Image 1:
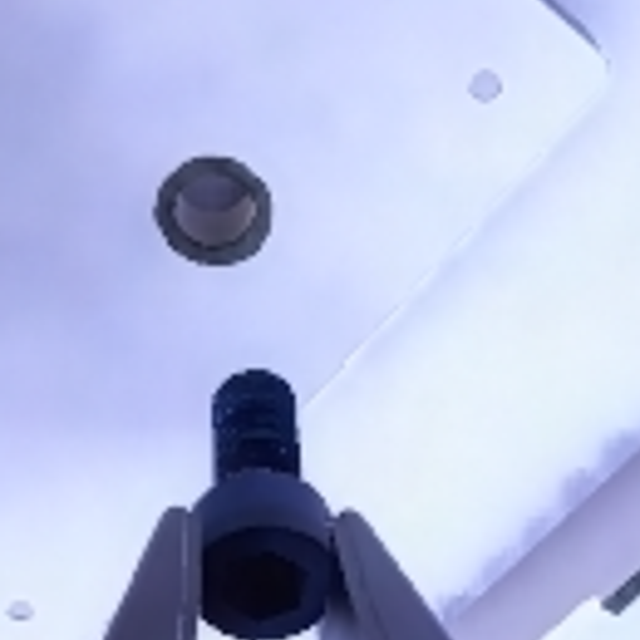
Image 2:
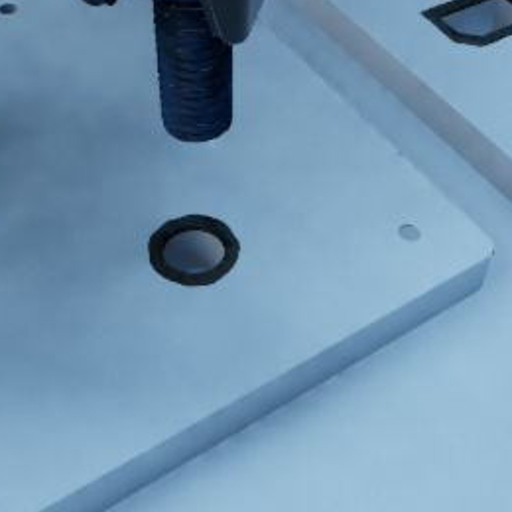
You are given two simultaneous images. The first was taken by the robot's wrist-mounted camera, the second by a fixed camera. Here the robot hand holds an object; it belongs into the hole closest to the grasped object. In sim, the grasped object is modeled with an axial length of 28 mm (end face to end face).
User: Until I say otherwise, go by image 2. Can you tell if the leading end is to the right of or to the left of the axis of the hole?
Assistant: right
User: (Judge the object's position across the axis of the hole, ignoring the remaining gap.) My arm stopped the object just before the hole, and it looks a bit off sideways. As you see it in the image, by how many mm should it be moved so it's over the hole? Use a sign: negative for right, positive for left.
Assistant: +0.9 mm
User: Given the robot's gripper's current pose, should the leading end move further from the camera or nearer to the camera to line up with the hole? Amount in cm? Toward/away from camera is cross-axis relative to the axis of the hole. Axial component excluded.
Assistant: further, 0.65 cm
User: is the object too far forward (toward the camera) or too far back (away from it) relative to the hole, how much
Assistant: too far forward, 6.5 mm
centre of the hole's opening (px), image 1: (214, 212)
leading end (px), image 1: (253, 401)
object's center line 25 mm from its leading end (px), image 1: (262, 563)
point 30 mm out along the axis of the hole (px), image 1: (217, 346)
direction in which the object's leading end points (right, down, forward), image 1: [-0.05, -0.59, 0.81]
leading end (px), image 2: (197, 118)
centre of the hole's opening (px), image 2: (193, 249)
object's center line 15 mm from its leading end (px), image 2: (193, 9)
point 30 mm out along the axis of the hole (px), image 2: (188, 88)
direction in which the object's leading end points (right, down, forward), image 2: [-0.10, 0.68, 0.73]
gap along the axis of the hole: 3.09 cm
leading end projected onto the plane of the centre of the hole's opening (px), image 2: (201, 284)
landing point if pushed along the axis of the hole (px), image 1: (245, 258)
